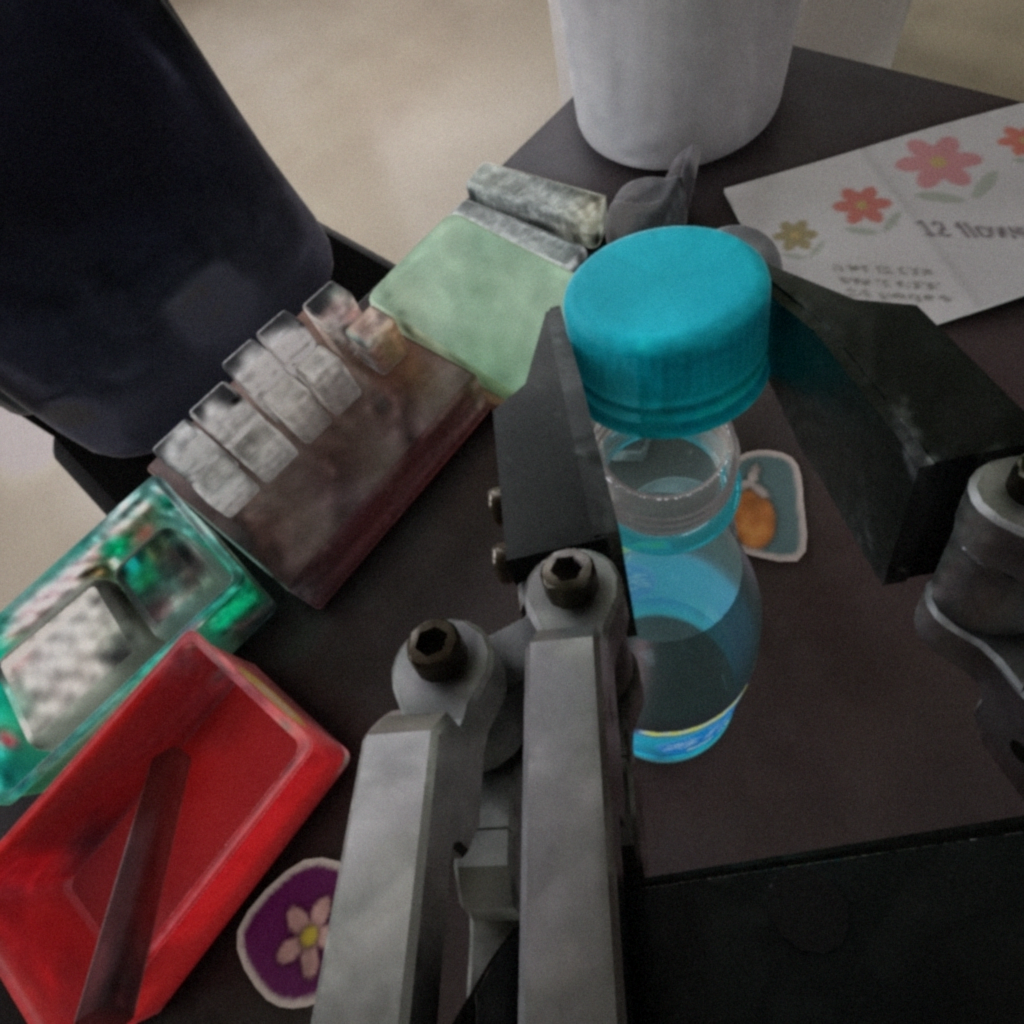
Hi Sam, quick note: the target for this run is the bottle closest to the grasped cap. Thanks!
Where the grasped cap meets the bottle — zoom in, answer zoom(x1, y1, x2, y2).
zoom(480, 200, 850, 570)
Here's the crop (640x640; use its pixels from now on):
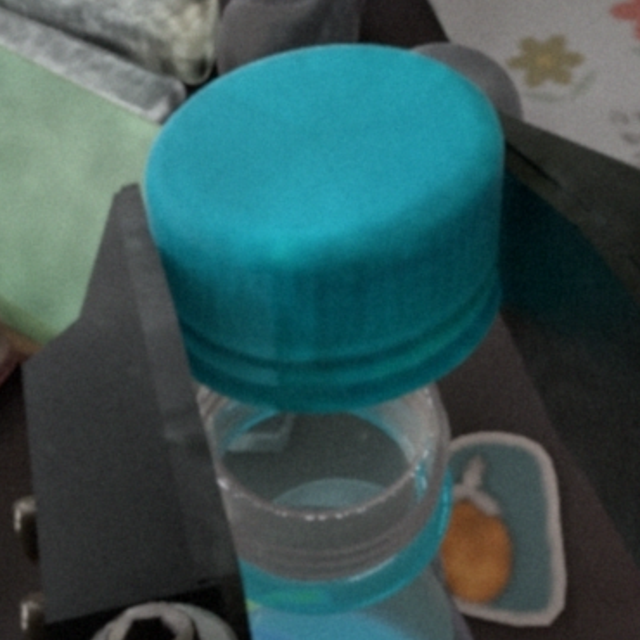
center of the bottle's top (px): (315, 417)
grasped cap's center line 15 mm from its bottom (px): (316, 159)
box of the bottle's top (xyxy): [193, 317, 442, 526]
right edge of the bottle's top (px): (444, 418)
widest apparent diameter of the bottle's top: 249 px
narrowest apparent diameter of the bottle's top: 208 px
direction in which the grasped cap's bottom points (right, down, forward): [0.22, 0.59, 0.78]
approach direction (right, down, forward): [0.19, 0.42, 0.89]
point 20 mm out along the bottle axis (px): (319, 292)
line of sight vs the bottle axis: 31°
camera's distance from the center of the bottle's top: 11.4 cm
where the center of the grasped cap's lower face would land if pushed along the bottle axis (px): (320, 339)

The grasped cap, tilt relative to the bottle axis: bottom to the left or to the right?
right

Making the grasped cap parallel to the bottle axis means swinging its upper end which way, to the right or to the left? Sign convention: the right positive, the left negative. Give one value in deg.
+3

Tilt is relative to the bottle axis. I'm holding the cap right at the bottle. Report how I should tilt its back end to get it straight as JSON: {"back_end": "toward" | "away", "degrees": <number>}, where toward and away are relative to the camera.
{"back_end": "toward", "degrees": 11}

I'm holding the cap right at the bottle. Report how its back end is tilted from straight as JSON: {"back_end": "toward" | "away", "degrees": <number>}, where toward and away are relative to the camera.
{"back_end": "away", "degrees": 11}

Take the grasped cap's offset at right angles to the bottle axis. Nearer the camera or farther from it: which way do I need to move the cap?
Nearer the camera.
